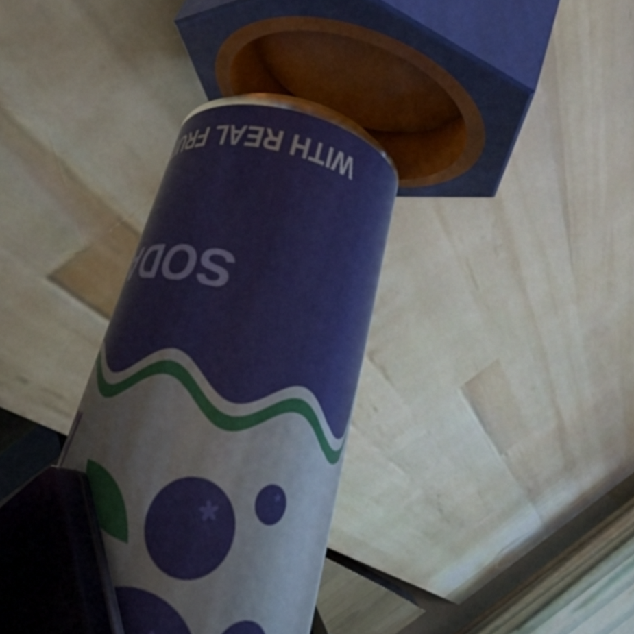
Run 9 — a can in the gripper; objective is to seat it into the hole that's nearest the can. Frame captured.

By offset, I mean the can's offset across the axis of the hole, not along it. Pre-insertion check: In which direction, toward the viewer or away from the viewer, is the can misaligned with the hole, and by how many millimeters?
Away from the viewer, 11.5 mm
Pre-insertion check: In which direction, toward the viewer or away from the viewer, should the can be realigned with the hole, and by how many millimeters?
Toward the viewer, 11.5 mm
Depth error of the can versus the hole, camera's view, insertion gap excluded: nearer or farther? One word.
farther
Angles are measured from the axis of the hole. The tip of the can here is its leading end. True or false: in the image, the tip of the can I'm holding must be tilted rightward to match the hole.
True
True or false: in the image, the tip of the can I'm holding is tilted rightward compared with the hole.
False
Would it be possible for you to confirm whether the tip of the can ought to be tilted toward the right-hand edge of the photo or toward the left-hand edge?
It ought to be tilted toward the right-hand edge.
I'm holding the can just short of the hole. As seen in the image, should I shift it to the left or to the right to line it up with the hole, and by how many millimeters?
To the right, 8.2 mm
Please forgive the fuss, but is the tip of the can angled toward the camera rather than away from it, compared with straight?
No
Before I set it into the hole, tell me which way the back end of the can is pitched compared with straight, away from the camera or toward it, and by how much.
Toward the camera by 3°
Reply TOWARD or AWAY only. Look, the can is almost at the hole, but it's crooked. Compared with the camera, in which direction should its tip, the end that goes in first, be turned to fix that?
TOWARD
